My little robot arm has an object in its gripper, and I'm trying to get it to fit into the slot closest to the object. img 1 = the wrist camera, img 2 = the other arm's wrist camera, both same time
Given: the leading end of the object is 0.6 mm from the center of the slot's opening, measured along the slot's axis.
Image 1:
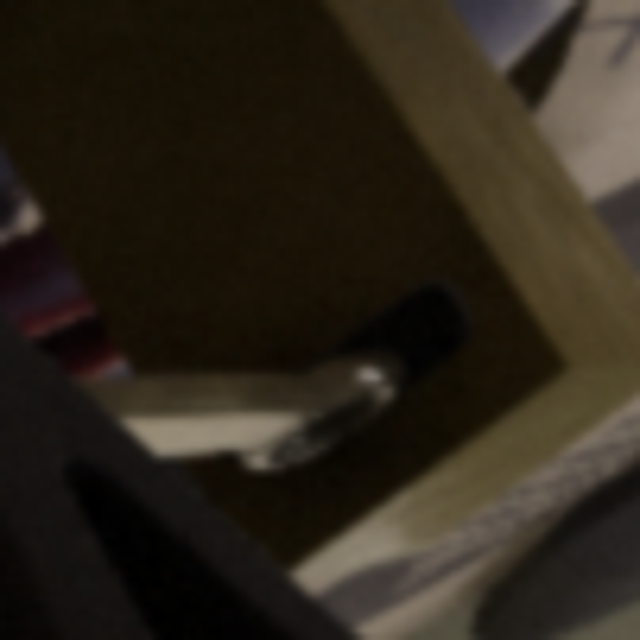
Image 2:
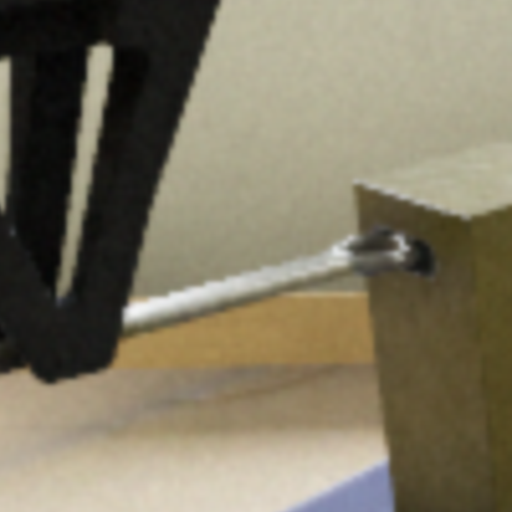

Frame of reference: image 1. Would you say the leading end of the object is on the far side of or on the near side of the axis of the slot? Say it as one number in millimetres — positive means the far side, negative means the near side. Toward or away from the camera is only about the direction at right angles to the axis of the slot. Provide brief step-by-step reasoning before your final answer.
Image 1: leading end at (359, 407), slot at (374, 364)
Image 2: leading end at (409, 243), slot at (404, 252)
Let g be the gap along the axis, d the offset away from image 1's camera, and s the offset downward in image 1
s ≈ 4.2 mm
In image 1 it looks 1.7 mm out along the axis: 0.43 g + 0.9 d - 0.02 s = 1.7
In image 2 it looks -1.7 mm out along the axis: 0.85 g - 0.34 d - 0.4 s = -1.7
Solving: g = 0.6 mm, d = 1.7 mm
Answer: 1.7
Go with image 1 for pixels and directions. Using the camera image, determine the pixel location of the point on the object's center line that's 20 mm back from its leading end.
(267, 413)
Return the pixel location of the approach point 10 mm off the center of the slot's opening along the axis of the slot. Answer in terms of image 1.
(329, 367)
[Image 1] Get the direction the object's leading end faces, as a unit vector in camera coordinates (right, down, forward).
[0.56, 0.07, 0.83]
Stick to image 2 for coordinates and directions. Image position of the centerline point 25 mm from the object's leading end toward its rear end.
(308, 271)
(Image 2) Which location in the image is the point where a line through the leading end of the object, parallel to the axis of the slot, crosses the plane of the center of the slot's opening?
(412, 242)
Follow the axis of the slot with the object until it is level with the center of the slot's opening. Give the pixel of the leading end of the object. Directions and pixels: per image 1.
(362, 406)
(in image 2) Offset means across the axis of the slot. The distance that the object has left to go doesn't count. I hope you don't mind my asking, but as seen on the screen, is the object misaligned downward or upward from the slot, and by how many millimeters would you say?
Upward, 1.4 mm
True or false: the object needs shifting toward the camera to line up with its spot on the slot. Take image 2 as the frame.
False
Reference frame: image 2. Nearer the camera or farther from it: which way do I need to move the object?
Farther from it.
